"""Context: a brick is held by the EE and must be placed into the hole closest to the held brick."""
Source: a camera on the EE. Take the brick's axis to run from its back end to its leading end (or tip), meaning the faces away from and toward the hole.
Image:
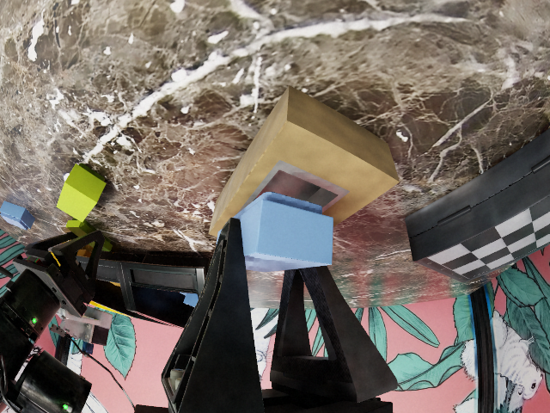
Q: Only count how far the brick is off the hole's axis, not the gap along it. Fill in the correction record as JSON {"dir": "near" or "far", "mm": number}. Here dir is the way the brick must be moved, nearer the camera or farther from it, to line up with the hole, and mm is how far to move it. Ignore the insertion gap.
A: {"dir": "far", "mm": 18}
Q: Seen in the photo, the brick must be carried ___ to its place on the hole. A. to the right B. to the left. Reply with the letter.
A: A
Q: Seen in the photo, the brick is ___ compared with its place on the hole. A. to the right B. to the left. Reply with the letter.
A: B
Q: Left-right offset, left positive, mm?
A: 6 mm
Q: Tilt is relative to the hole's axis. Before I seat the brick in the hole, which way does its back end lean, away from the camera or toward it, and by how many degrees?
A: Away from the camera, by 14 degrees.
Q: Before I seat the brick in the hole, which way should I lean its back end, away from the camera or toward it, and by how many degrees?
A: Toward the camera, by 14 degrees.
